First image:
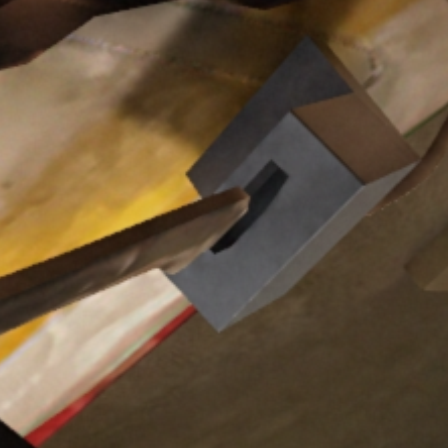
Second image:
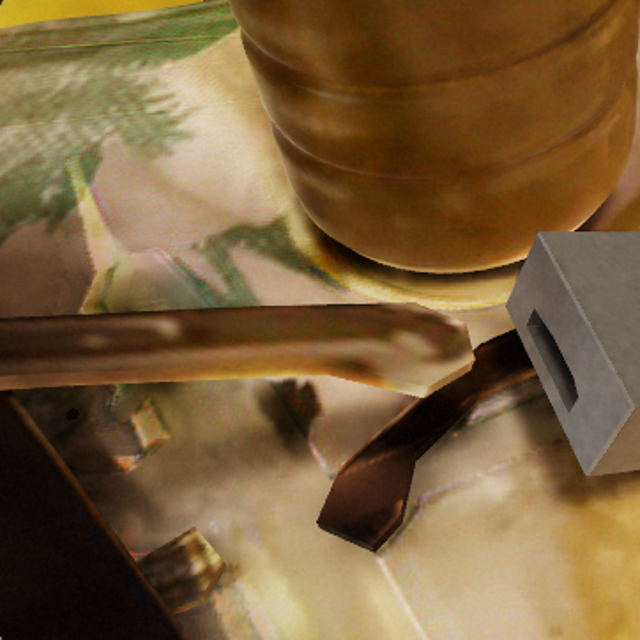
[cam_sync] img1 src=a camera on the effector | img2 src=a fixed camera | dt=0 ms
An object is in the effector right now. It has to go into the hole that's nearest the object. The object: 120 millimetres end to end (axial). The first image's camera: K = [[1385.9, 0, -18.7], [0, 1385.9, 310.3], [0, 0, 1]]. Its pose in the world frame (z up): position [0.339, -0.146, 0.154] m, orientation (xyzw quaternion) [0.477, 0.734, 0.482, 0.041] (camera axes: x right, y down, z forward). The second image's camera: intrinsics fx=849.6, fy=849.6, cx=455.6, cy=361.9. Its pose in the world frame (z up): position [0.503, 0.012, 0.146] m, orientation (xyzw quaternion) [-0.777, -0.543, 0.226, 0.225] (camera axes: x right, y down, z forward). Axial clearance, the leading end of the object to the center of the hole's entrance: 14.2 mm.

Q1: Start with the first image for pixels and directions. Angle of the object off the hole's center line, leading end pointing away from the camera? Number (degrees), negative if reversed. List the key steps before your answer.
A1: If it were straight, the object would be seen about 24° from end-on
It's seen about 24° from end-on
Its tail end leans 24 - 24 = 0°
Final answer: 0
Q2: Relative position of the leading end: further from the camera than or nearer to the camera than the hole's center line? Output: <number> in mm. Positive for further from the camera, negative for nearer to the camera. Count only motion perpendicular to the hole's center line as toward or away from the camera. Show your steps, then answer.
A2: The first image: leading end at [228, 220], hole at [244, 209]
The second image: leading end at [471, 343], hole at [552, 357]
Let g be the gap along the axis, d the offset away from the first image's camera, and s the offset downward in the first image
s ≈ 0.6 mm
In the first image it looks 3.0 mm out along the axis: 0.4 g + 0.92 d = 3.0
In the second image it looks 12.4 mm out along the axis: 0.86 g - 0.14 d - 0.48 s = 12.4
Solving: g = 14.3 mm, d = -2.9 mm
Final answer: -2.9
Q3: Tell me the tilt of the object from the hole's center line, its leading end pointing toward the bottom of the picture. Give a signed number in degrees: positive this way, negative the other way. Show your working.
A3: Leading end at [228, 220]
50 mm back along its center line: [79, 284]
If it were straight, that would be at [80, 281]
The difference has a component of 2.6 px toward the bottom of the picture
At about 7.71 px/mm, that's 2.6 / 7.71 = 0.3 mm
Its tail end leans asin(0.3 / 50) = 0° that way
Final answer: 0
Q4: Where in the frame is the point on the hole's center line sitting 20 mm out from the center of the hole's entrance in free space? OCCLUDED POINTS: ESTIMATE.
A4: [197, 229]
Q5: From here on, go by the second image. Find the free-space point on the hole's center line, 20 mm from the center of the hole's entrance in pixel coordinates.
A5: [439, 364]
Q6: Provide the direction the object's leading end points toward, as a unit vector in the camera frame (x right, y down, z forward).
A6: [0.91, -0.06, 0.41]
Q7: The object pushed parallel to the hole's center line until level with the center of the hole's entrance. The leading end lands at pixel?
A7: [550, 339]
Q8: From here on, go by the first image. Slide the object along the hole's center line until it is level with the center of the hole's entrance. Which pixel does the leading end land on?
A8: [260, 207]
